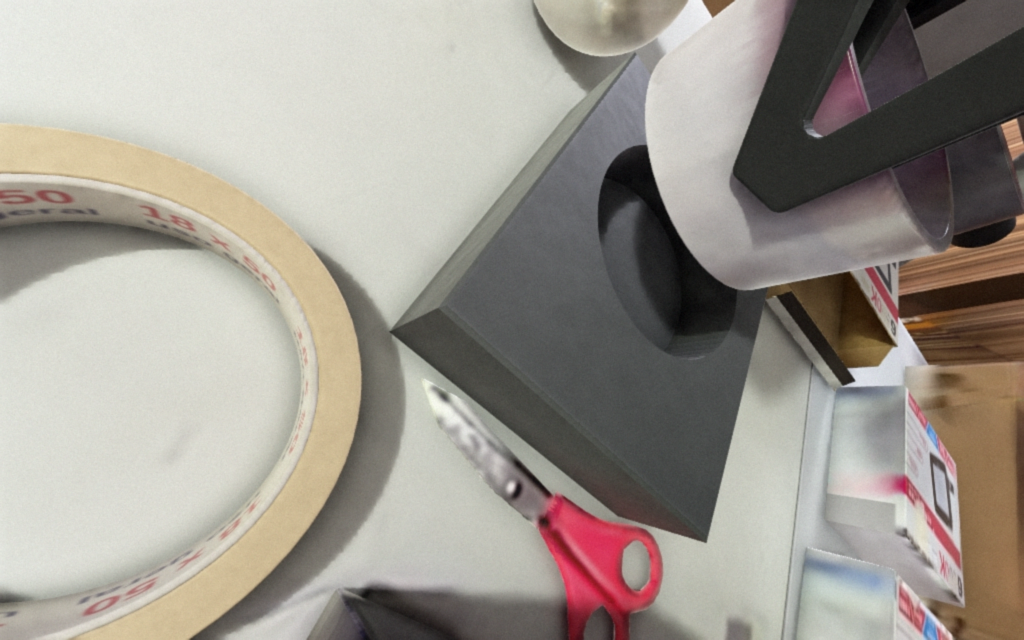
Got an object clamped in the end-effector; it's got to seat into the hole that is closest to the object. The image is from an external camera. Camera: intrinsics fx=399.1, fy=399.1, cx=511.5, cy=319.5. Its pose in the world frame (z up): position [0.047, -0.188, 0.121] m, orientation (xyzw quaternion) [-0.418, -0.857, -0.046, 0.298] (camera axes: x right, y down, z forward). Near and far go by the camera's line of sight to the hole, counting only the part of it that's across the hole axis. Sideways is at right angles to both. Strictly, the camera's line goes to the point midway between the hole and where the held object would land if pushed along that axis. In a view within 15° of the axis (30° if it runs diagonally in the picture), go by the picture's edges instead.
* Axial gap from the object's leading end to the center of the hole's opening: 22 mm
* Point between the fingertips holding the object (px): x=764, y=191

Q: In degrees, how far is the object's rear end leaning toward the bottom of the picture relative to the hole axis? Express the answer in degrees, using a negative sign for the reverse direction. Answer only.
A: +1.6

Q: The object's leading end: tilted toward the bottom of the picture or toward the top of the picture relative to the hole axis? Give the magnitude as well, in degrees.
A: 1.6° up
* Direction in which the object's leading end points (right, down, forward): [-0.55, 0.14, 0.82]
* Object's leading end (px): x=723, y=170

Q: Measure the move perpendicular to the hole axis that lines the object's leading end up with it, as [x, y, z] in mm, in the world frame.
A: [12.7, 14.7, 0.0]

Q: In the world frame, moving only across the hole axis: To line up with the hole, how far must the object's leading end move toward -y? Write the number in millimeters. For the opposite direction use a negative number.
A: -15

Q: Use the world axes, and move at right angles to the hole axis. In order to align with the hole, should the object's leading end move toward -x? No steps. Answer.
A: No
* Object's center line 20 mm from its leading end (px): x=793, y=139
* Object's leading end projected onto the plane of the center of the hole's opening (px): x=664, y=199
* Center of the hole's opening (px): x=677, y=249
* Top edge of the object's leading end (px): x=683, y=50
